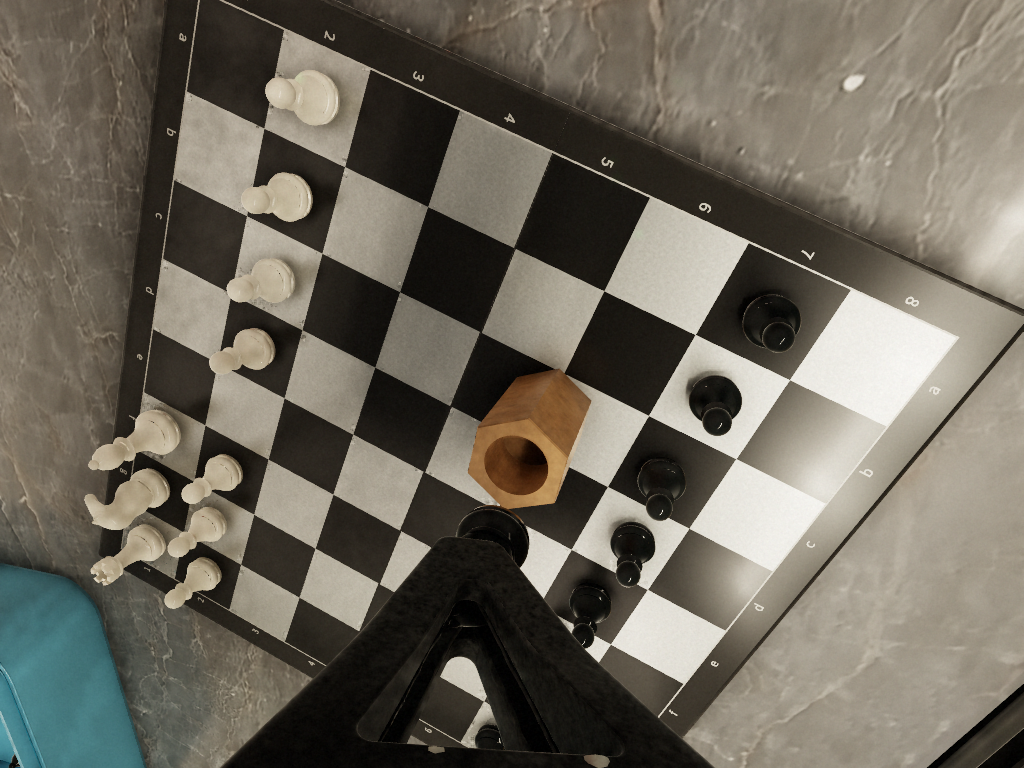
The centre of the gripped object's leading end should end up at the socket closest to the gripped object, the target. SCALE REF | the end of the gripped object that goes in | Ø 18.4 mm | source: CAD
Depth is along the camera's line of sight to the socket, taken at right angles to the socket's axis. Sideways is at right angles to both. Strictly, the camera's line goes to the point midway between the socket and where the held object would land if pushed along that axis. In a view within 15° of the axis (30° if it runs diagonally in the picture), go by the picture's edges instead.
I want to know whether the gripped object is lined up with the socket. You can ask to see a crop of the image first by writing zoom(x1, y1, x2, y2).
zoom(340, 360, 650, 670)
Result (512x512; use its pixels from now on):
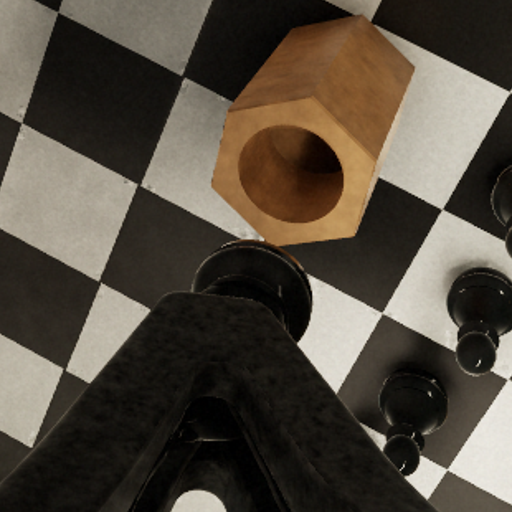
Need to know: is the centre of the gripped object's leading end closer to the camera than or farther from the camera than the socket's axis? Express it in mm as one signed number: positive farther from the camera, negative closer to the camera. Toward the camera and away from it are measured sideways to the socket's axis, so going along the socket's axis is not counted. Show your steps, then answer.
Leading end at [258, 286], socket at [290, 174]
Gap along the axis ≈ 25.6 mm
Pushed straight in, it lands at [300, 205]
Its miss has a component of 21.2 px farther from the camera
Scale that way ≈ 4.87 px/mm
Offset = 21.2 / 4.87 = 4.4 mm
So: +4.4
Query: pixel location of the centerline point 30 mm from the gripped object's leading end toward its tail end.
[191, 422]
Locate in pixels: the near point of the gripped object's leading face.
[281, 244]
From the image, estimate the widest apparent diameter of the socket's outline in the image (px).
110 px
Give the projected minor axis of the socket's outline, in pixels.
93 px
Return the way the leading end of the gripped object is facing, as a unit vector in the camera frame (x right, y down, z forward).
[0.26, -0.35, 0.90]
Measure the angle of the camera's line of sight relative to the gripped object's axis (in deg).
38 deg
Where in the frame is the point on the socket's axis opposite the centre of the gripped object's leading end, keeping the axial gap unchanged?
[245, 252]
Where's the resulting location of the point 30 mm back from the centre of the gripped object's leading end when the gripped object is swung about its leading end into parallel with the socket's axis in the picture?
[189, 420]
